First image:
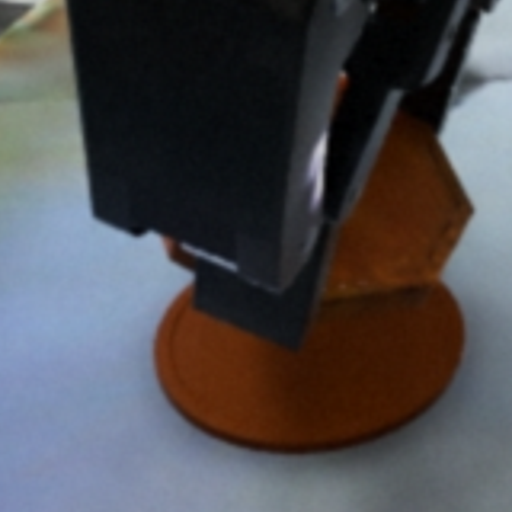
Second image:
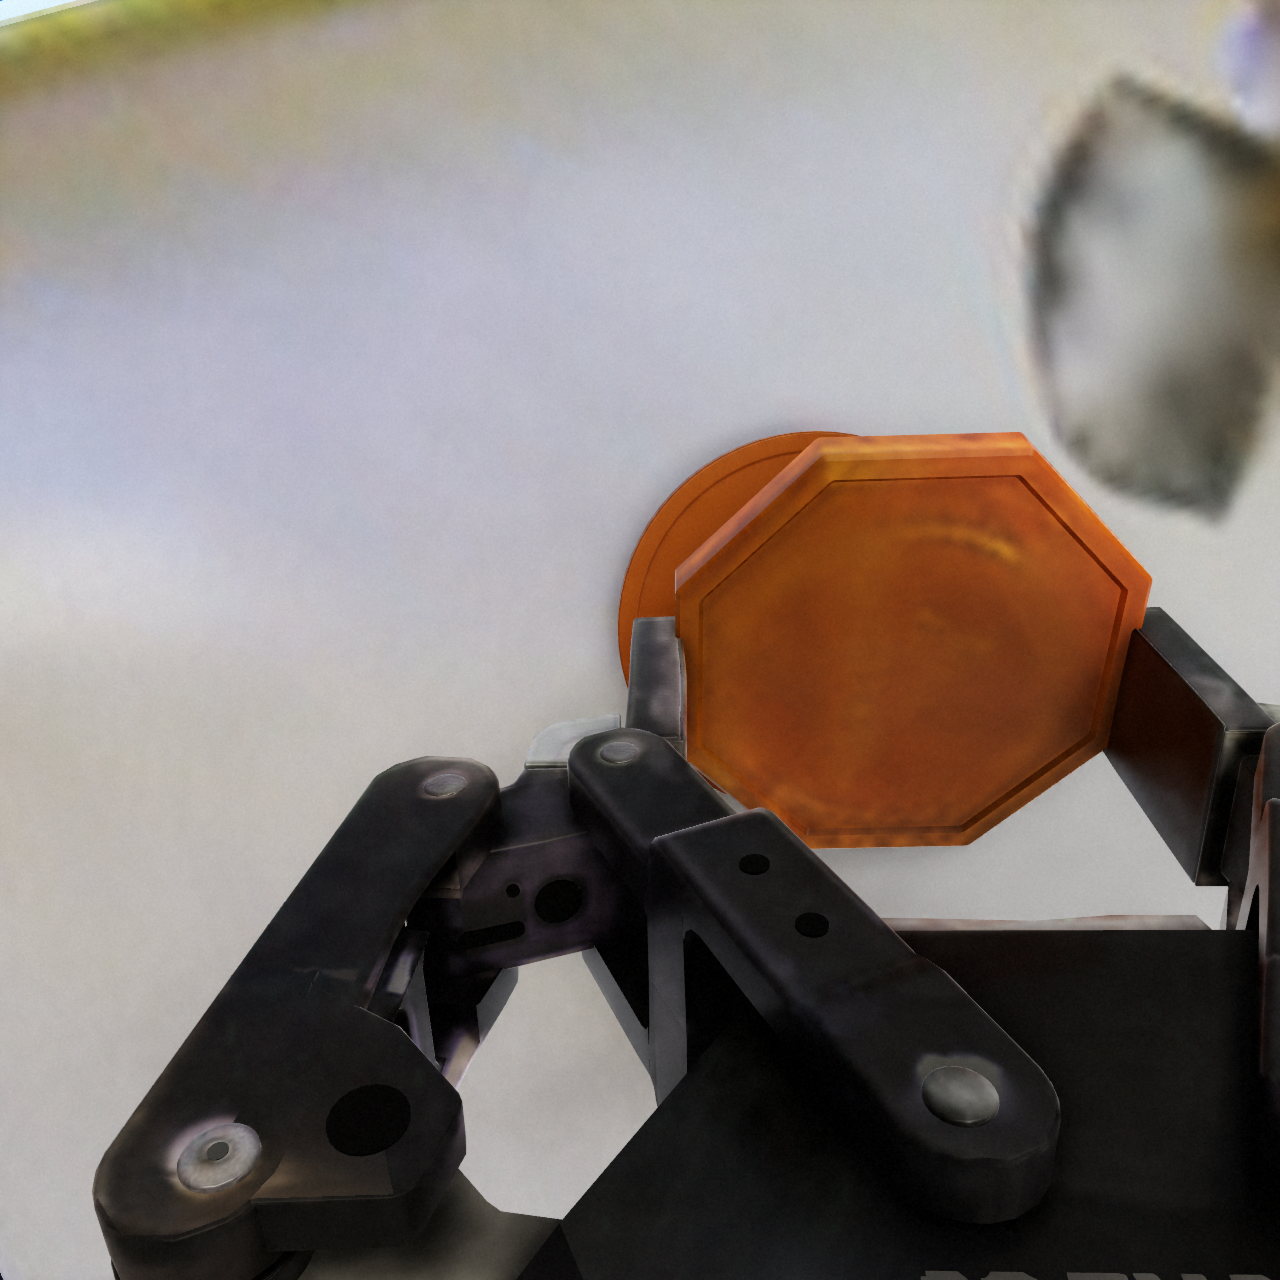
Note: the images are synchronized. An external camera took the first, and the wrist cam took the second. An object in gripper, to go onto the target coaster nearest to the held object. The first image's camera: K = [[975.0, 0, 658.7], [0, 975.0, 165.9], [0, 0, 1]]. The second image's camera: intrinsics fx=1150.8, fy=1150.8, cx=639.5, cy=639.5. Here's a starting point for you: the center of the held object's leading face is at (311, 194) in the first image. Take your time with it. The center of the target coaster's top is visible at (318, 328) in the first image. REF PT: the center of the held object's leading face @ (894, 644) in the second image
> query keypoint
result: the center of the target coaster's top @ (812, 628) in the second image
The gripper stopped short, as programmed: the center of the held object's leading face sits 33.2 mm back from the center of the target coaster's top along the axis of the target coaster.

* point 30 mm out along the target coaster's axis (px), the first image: (318, 223)
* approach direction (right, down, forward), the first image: [-0.19, 0.83, 0.52]
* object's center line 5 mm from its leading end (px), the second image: (900, 663)
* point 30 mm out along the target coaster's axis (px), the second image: (856, 667)
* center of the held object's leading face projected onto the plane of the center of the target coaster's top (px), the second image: (838, 604)
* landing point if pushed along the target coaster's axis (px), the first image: (311, 311)
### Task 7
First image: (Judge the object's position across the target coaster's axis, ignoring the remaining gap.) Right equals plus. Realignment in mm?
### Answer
1.5 mm
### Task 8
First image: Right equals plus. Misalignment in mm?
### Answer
-1.5 mm
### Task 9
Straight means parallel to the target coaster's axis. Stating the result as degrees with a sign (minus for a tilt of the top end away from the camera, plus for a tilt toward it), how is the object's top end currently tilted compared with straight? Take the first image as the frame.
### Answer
+14°
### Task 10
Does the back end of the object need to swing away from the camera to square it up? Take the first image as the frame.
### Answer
Yes
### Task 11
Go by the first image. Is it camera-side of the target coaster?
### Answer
No.
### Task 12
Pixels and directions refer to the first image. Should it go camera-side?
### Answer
Yes.
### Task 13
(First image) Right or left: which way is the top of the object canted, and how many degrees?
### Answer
Right, 14 degrees
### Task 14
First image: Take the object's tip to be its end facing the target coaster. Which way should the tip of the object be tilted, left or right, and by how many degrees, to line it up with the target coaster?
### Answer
Right, 14 degrees
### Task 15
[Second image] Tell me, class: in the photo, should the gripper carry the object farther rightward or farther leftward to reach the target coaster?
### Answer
It should carry it farther leftward.
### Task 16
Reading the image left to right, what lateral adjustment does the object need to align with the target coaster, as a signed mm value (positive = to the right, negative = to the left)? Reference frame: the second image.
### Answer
-4.5 mm
